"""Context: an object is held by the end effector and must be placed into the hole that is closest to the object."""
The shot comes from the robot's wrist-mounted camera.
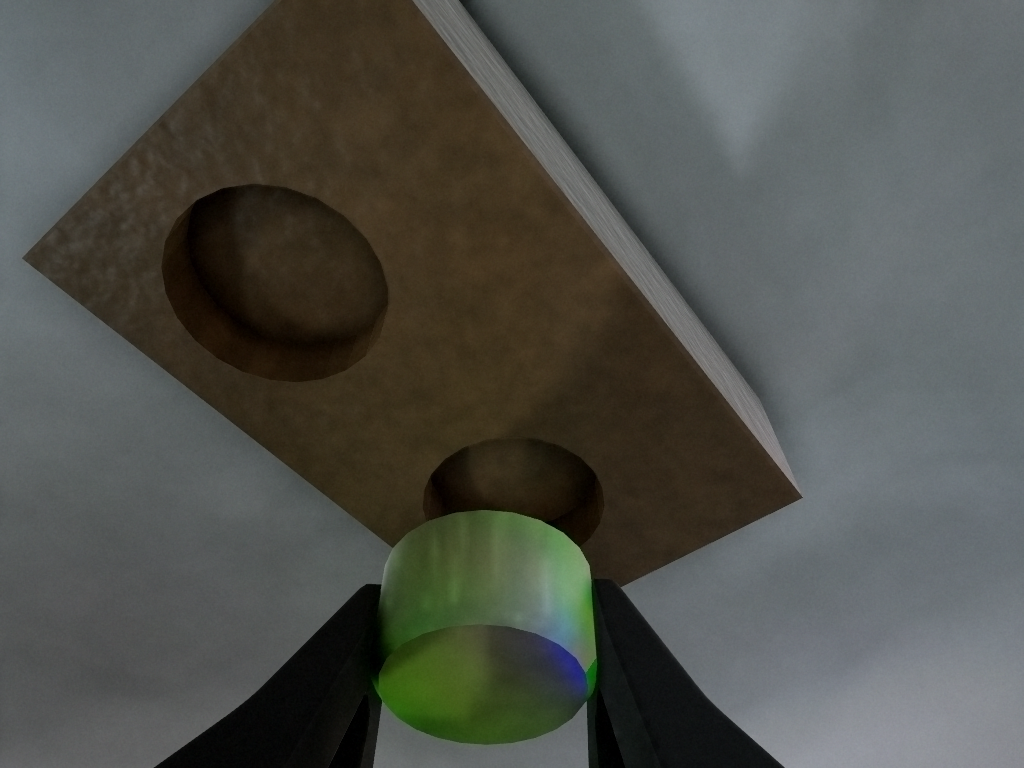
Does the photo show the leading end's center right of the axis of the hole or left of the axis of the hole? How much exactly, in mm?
3.9 mm left

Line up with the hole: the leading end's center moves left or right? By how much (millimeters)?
3.9 mm right

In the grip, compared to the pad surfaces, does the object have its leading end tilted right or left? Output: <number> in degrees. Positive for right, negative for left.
-1.0

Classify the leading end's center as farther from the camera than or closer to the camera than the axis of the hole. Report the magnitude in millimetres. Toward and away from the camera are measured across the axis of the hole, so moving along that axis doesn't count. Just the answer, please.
4.2 mm closer

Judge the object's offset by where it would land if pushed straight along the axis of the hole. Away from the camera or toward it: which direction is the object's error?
Toward the camera.

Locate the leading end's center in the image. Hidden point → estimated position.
[487, 583]

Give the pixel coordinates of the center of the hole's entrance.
[513, 506]

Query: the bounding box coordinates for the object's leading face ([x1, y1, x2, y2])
[384, 509, 591, 646]

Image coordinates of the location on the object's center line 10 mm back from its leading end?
[485, 642]

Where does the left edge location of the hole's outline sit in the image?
[422, 505]

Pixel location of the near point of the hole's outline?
[515, 436]

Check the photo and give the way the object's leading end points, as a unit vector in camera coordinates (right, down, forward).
[0.01, -0.59, 0.81]

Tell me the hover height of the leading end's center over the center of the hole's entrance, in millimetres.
20.0

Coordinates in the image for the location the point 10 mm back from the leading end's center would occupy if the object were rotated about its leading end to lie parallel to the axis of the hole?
[485, 641]

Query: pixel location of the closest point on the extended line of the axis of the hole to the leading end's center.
[513, 602]

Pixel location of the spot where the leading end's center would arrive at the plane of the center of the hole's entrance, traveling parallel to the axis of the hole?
[490, 488]
